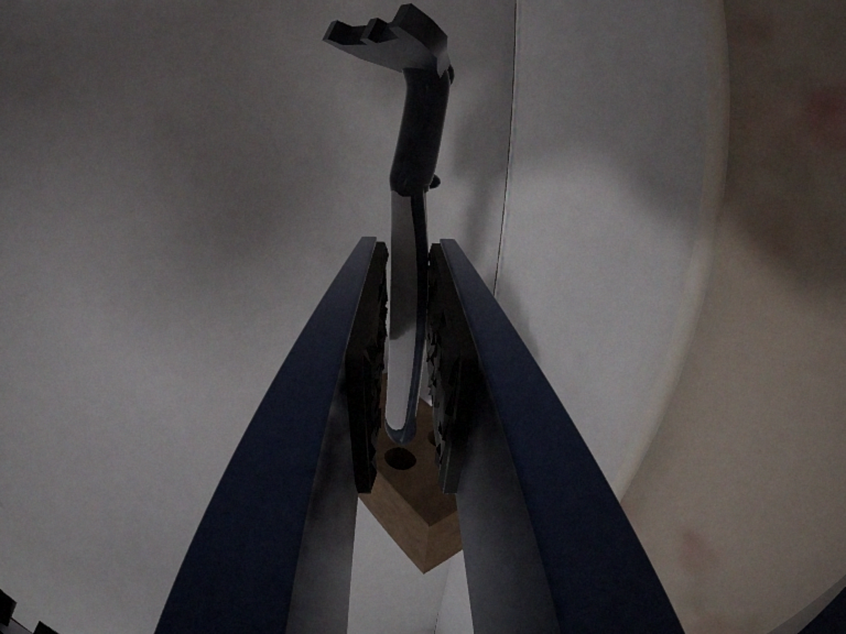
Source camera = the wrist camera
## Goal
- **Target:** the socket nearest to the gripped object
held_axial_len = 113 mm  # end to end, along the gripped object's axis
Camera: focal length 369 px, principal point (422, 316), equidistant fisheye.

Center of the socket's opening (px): (400, 458)
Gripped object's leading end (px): (400, 435)
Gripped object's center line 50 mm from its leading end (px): (405, 313)
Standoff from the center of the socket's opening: 10.7 mm
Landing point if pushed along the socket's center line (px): (400, 458)
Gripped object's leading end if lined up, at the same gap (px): (400, 435)
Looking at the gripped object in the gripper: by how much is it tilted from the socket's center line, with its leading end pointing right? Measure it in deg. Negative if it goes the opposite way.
0
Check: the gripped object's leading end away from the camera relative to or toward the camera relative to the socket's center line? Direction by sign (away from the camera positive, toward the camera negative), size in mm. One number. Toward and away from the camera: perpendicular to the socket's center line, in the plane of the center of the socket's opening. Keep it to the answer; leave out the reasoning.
0.0
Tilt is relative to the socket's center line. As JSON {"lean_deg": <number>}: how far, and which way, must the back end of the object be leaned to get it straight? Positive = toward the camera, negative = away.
{"lean_deg": -15}
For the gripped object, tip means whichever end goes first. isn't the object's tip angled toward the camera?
no
